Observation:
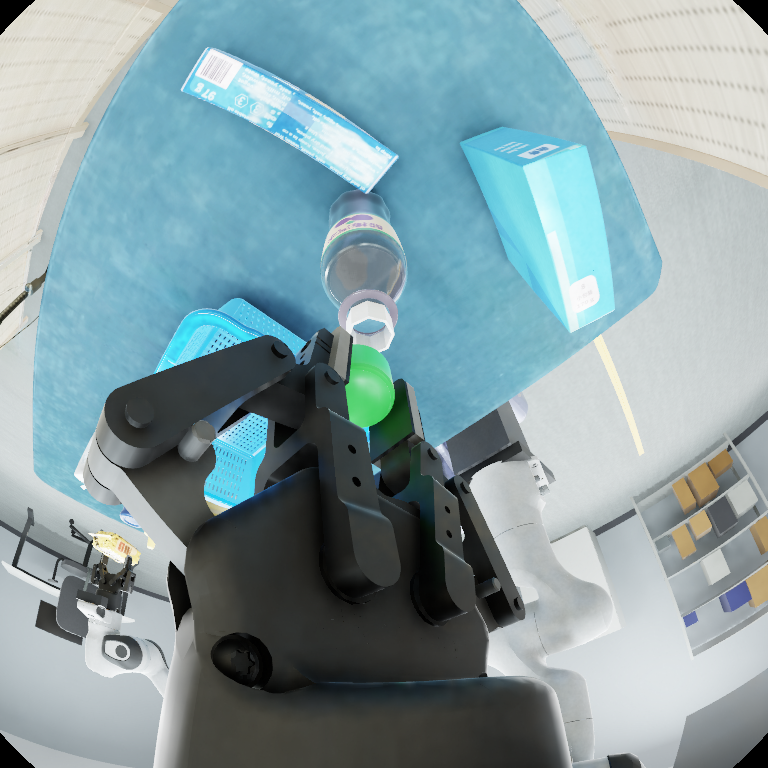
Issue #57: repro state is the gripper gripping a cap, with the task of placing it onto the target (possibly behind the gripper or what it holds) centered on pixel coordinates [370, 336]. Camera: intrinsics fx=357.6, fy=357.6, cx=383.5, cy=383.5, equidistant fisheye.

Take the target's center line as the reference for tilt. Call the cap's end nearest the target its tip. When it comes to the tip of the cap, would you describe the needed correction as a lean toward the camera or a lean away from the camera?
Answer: Toward
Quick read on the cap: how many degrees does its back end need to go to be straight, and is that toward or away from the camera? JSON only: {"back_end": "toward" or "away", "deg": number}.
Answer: {"back_end": "away", "deg": 12}
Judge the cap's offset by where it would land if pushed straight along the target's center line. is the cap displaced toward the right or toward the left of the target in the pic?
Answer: toward the left
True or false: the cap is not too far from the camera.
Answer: True
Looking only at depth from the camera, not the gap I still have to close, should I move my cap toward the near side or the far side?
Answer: Toward the far side.
